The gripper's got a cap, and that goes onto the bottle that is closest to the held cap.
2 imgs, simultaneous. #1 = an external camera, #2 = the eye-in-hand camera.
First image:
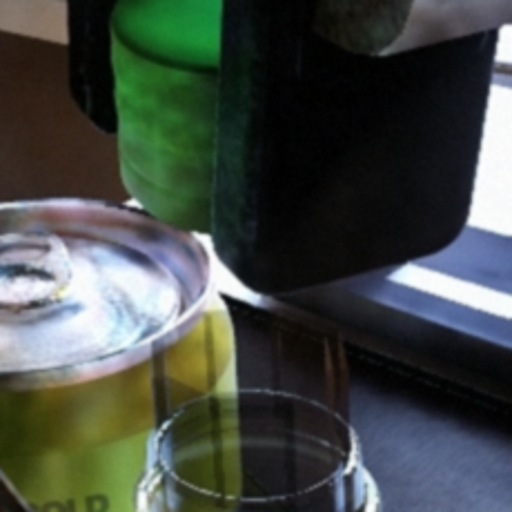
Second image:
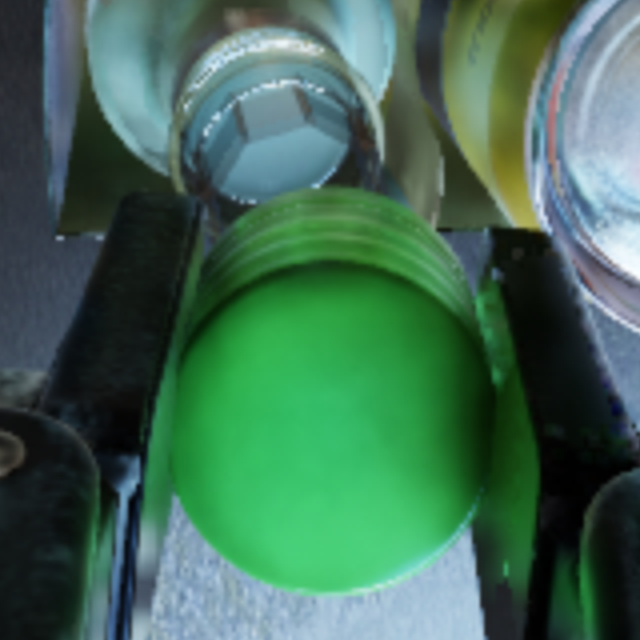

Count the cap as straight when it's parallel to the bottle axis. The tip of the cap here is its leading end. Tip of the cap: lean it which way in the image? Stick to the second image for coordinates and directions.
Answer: Left

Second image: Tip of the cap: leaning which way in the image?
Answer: Right

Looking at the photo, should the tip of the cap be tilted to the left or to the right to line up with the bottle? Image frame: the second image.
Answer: To the left.

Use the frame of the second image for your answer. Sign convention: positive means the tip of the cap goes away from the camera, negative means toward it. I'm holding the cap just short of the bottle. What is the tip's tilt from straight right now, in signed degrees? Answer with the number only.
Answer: 7

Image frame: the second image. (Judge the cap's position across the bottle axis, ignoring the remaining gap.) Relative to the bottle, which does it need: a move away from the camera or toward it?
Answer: toward

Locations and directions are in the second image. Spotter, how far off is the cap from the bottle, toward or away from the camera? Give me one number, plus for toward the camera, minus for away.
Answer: -2 mm

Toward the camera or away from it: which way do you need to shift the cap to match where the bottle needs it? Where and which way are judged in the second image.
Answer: Toward
